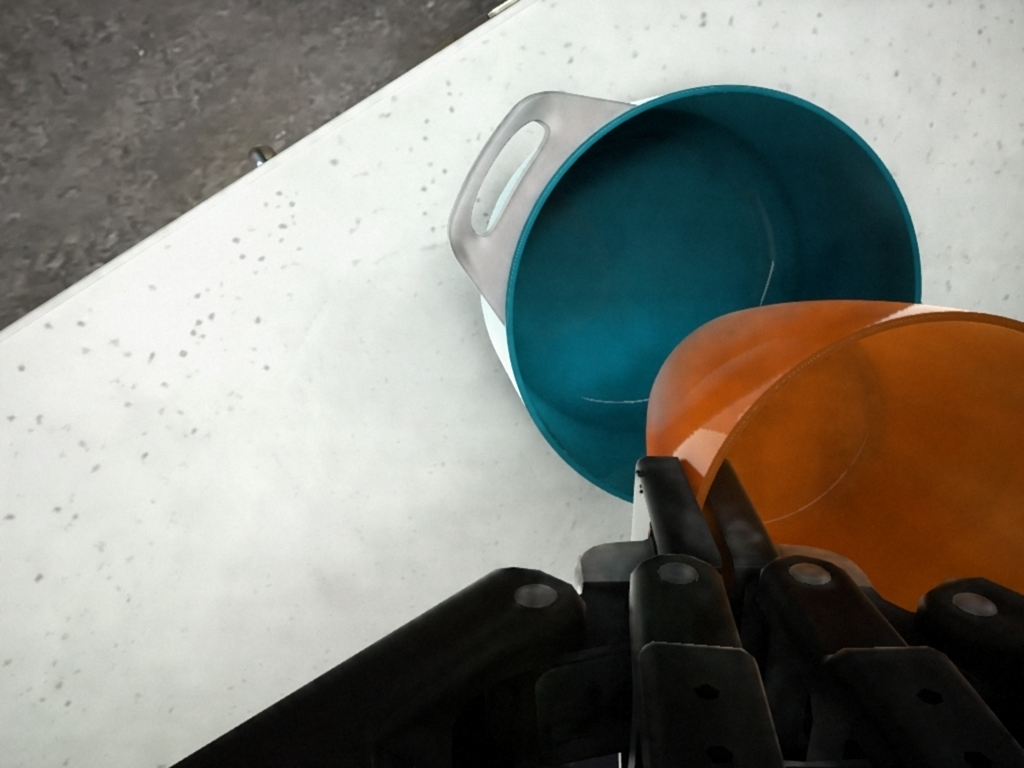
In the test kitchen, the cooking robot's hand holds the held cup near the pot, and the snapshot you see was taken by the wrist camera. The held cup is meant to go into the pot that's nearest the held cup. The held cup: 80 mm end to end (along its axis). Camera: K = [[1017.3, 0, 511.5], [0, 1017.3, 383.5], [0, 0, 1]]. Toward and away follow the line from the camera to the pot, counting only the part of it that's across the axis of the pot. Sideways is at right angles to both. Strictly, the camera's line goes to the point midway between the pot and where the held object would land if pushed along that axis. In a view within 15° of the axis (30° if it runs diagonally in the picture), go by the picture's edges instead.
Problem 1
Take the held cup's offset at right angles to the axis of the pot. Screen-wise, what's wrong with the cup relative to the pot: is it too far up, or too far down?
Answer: It's too far down on the screen.
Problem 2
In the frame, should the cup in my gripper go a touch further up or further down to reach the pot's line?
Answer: up
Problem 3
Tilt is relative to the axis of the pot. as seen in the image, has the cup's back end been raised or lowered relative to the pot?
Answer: it's been lowered.
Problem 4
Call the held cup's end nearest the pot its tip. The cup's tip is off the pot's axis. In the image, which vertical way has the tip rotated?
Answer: Up
